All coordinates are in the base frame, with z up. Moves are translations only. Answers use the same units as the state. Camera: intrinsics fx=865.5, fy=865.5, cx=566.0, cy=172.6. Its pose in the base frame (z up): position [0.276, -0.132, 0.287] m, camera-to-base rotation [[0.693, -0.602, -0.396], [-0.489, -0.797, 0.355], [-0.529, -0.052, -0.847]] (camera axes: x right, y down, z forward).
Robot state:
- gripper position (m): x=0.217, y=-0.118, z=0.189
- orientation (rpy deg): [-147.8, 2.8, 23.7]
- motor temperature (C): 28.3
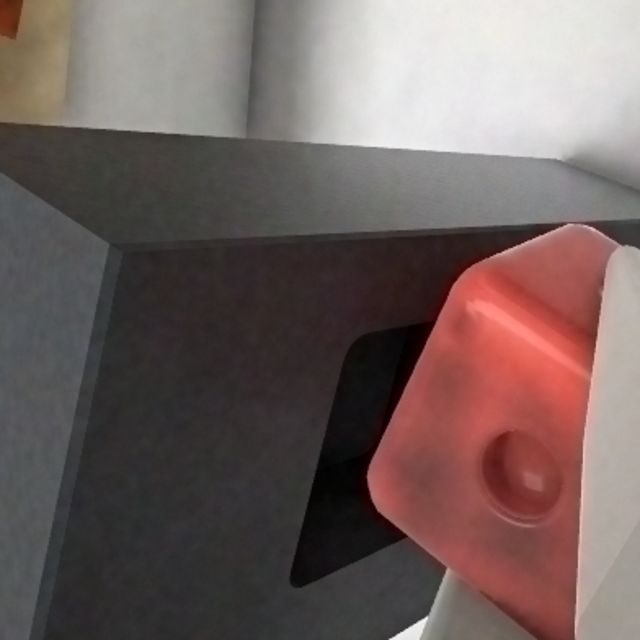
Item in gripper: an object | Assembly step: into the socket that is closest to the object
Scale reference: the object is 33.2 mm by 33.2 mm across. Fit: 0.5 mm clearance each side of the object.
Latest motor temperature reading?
28.3 C
